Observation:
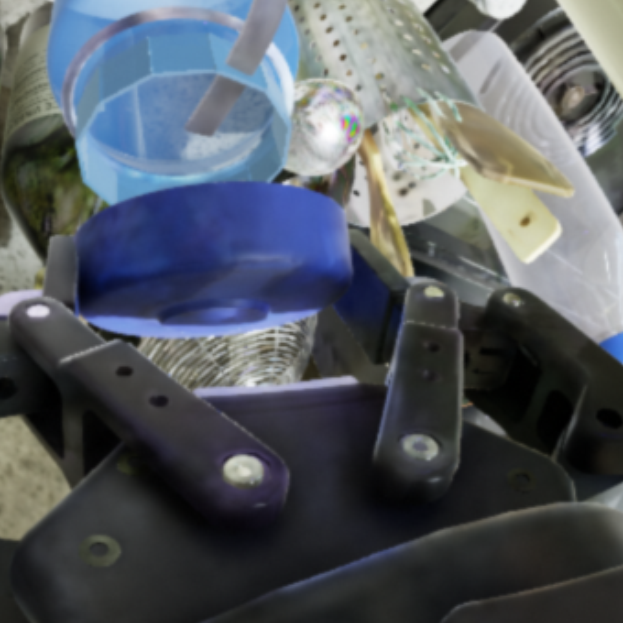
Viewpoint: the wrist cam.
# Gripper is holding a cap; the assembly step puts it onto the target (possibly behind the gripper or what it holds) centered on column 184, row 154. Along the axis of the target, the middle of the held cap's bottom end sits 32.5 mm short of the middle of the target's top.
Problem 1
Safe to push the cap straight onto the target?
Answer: No. Swing the cap's back end 3 deg to the right and 14 deg toward the viewer, pivoting on its leading end. Move the cap 4.1 mm to the left and 1.0 mm away from the viewer. Then slide it straight on.
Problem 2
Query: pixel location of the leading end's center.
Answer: [211, 237]
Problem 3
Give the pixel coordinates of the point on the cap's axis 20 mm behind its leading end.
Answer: [217, 309]
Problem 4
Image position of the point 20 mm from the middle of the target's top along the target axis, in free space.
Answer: [191, 205]
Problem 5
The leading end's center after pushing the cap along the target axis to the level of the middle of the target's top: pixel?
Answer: [197, 150]
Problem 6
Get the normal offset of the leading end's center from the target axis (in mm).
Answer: 4.2 mm
